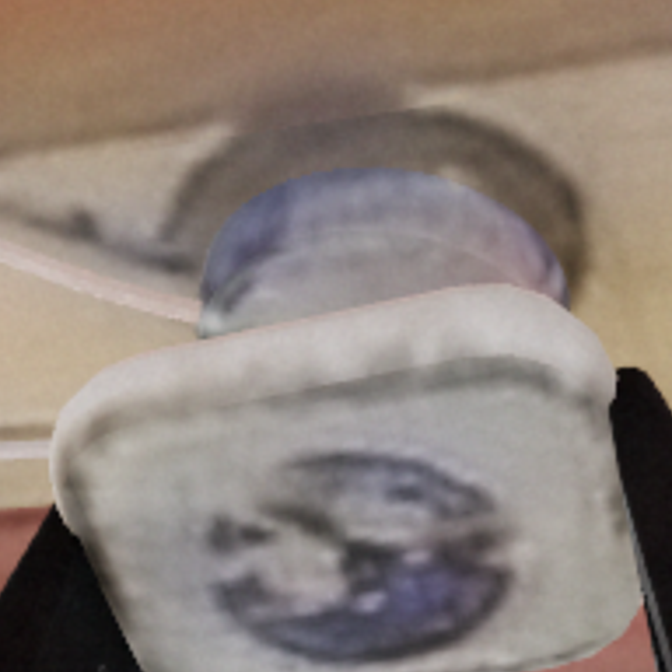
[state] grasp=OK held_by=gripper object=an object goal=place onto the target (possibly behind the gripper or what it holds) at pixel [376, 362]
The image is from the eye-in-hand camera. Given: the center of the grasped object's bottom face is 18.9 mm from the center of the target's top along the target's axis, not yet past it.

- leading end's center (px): [355, 468]
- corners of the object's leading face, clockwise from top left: [43, 363], [569, 252], [640, 564], [179, 646]
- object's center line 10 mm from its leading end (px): [357, 554]
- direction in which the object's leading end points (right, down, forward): [0.02, -0.68, 0.74]
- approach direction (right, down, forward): [0.11, -0.79, 0.60]
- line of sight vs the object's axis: 44 degrees
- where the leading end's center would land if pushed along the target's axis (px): [372, 299]
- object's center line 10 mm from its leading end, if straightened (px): [345, 567]
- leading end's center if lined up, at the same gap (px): [360, 528]

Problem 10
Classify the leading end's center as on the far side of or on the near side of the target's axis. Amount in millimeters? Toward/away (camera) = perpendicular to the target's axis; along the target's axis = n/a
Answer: near side, 9 mm

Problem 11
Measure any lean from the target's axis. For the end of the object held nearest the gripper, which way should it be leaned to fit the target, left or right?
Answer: left

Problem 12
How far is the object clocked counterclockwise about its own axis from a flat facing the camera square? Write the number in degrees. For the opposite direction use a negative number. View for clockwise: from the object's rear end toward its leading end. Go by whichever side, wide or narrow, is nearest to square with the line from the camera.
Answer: +13

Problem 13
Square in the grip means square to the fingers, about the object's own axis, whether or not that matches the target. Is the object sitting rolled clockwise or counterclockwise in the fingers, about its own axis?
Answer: counterclockwise

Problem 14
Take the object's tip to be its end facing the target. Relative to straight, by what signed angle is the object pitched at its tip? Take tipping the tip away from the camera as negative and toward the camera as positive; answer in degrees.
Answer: -10°

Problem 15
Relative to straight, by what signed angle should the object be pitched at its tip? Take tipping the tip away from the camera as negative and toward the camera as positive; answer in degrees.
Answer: +10°
